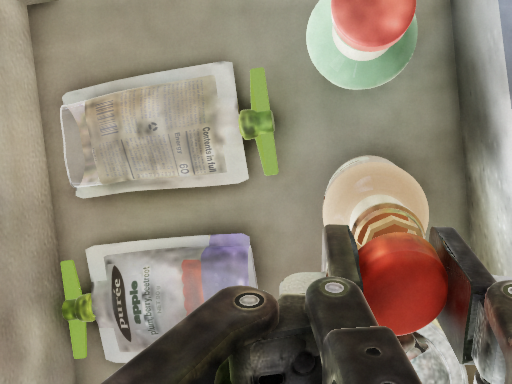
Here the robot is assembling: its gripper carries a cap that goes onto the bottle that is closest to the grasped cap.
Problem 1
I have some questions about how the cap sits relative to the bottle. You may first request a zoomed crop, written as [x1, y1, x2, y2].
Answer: [300, 190, 450, 340]
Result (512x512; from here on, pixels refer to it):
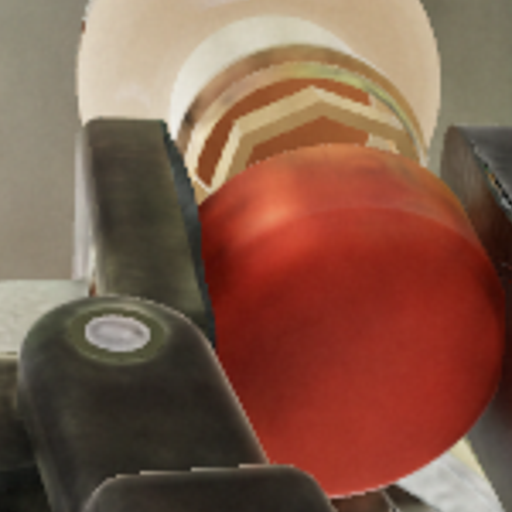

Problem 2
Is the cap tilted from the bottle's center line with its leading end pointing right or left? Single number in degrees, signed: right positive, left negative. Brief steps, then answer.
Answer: Leading end at (315, 282)
10 mm back along its center line: (343, 340)
If it were straight, that would be at (328, 313)
The difference has a component of 16.8 px right
At about 13.47 px/mm, that's 16.8 / 13.47 = 1.2 mm
Its tail end leans asin(1.2 / 10) = 7° that way, so its leading end points left
Answer: -7

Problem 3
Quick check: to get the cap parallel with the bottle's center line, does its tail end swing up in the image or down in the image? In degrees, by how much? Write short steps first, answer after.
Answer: Leading end at (315, 282)
10 mm back along its center line: (343, 340)
If it were straight, that would be at (328, 313)
The difference has a component of 27.6 px down in the image
At about 12.88 px/mm, that's 27.6 / 12.88 = 2.1 mm
Its tail end leans asin(2.1 / 10) = 12° that way, so its leading end points up in the image
Answer: 12° up
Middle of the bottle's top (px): (326, 211)
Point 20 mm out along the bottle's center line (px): (350, 257)
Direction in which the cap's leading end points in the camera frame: [0.01, -0.31, 0.95]

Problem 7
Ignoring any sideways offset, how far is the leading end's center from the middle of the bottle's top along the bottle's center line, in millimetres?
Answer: Unclear when looking along the axis: roughly 25 to 46 mm. A look from the side would settle it.
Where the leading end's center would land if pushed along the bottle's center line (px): (286, 213)
